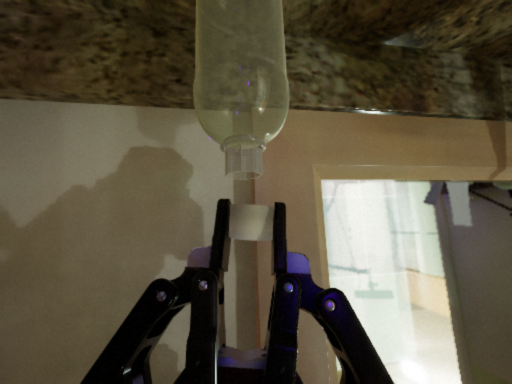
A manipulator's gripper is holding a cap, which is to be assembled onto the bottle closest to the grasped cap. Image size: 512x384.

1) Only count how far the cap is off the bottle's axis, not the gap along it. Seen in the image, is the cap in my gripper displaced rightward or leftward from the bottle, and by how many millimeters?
Rightward, 5 mm
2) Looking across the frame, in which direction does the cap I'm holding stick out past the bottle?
To the right.
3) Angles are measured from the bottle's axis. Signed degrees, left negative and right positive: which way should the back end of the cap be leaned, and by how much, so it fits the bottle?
+5°
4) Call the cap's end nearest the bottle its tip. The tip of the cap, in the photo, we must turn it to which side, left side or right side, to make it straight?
left
